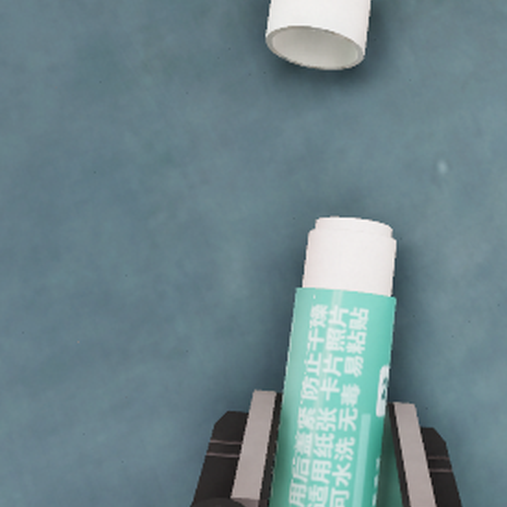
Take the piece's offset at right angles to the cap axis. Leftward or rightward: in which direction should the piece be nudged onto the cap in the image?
Leftward
